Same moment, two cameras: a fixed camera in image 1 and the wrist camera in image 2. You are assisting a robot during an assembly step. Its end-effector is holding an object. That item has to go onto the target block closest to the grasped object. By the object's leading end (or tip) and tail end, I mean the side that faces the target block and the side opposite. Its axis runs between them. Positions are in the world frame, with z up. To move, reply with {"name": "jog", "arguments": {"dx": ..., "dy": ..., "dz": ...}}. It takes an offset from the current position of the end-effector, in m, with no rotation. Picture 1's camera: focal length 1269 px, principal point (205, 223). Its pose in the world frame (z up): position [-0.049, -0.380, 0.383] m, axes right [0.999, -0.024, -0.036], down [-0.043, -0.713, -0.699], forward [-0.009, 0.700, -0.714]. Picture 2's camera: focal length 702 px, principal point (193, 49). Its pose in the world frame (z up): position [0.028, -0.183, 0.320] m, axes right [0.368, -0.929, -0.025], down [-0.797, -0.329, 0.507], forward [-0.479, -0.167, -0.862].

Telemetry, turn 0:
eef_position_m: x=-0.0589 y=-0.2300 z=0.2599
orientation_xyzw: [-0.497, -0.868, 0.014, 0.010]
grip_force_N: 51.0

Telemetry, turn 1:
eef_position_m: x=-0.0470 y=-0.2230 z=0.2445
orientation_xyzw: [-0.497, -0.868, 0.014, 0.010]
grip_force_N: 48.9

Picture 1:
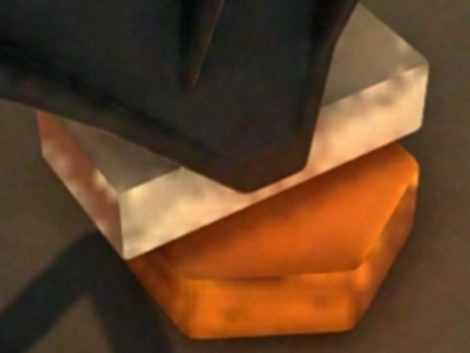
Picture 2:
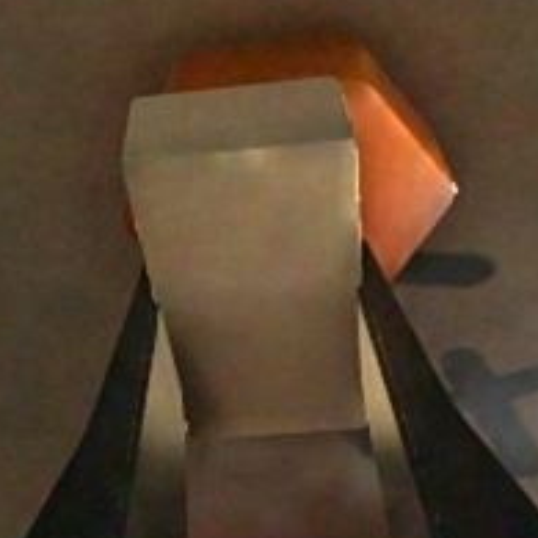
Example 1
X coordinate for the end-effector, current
-0.0470 m
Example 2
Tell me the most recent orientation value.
[-0.497, -0.868, 0.014, 0.010]
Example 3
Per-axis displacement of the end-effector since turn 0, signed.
x=0.0119 y=0.0070 z=-0.0154
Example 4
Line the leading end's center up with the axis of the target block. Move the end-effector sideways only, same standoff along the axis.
{"name": "jog", "arguments": {"dx": 0.0044, "dy": -0.0038, "dz": 0.0000}}
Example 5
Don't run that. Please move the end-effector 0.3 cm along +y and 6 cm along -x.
{"name": "jog", "arguments": {"dx": -0.0600, "dy": 0.0030, "dz": 0.0000}}
